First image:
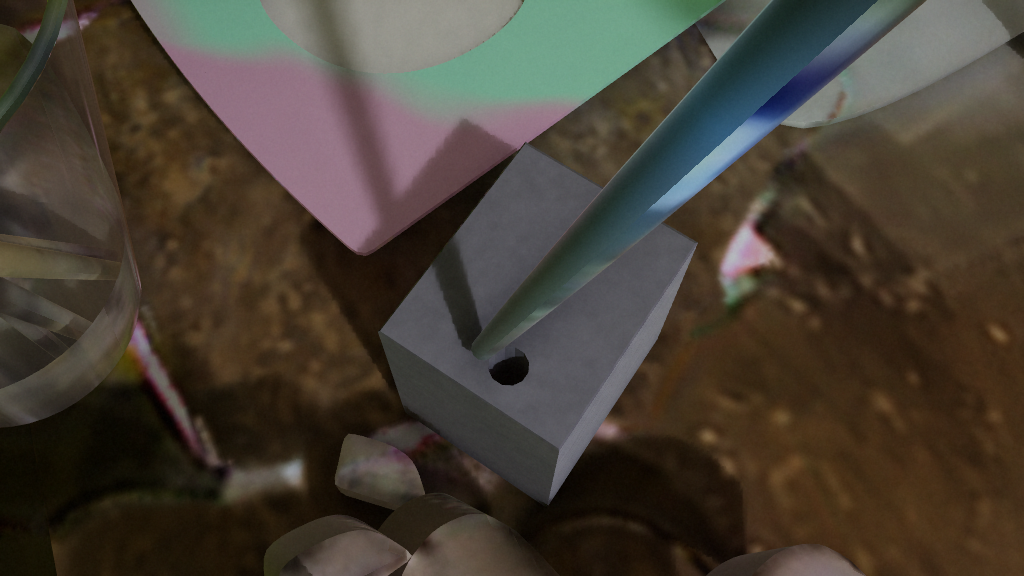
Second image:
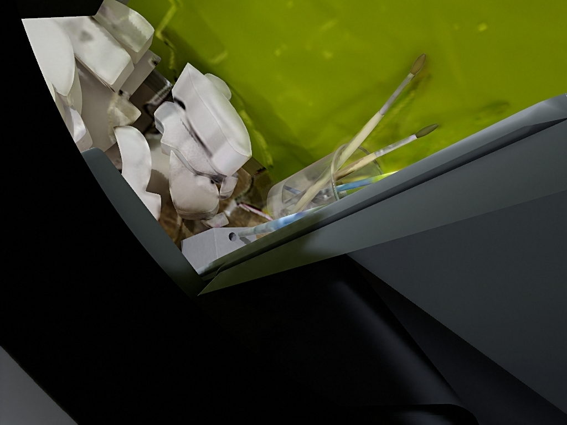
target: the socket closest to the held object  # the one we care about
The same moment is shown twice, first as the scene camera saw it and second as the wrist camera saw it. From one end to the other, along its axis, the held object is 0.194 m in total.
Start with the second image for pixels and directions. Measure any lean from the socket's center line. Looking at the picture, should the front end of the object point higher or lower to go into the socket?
lower
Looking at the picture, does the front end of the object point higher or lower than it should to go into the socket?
higher
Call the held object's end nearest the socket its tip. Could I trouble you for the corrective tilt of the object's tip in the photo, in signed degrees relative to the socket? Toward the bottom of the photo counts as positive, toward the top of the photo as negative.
+2°
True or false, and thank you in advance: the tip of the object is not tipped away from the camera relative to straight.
False
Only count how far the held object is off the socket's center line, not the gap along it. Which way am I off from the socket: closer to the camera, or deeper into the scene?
Deeper into the scene.
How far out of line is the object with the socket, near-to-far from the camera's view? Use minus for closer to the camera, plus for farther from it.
+4.2 mm
